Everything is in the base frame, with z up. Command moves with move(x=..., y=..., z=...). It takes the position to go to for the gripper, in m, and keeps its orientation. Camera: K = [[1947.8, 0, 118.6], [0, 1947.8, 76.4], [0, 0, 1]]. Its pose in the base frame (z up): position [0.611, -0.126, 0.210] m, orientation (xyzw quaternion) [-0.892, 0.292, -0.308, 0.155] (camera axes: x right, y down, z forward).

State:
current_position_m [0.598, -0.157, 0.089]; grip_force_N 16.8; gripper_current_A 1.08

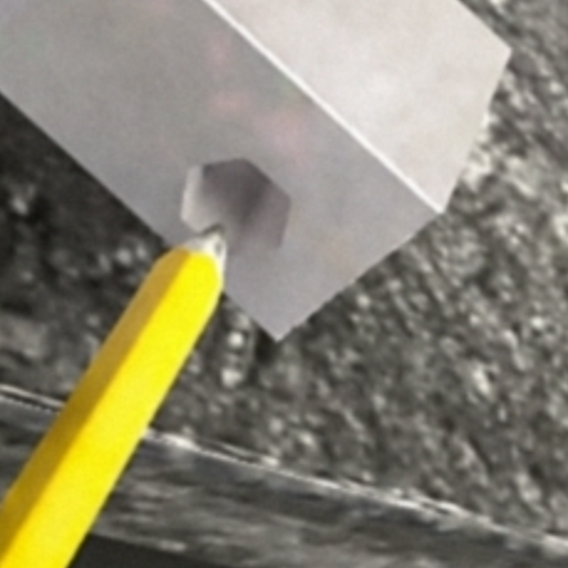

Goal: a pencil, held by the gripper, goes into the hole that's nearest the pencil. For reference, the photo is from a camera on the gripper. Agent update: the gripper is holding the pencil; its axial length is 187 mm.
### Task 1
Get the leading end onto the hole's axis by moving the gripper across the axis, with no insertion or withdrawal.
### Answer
move(x=0.598, y=-0.158, z=0.087)
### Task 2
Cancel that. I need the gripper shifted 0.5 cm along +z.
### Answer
move(x=0.598, y=-0.157, z=0.094)
